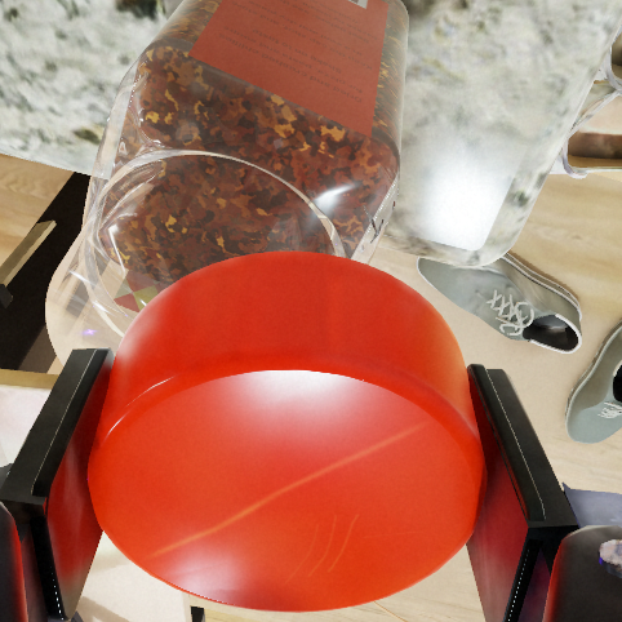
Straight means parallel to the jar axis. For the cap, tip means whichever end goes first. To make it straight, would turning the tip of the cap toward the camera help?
Yes
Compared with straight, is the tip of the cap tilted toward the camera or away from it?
The tip is tilted 2.5° away from the camera.
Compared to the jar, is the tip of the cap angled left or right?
Left.
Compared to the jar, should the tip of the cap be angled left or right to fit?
Right.
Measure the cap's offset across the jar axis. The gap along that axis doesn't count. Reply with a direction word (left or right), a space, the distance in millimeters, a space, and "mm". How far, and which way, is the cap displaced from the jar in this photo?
right 18.8 mm
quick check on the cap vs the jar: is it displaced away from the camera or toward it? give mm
toward the camera, 5.2 mm
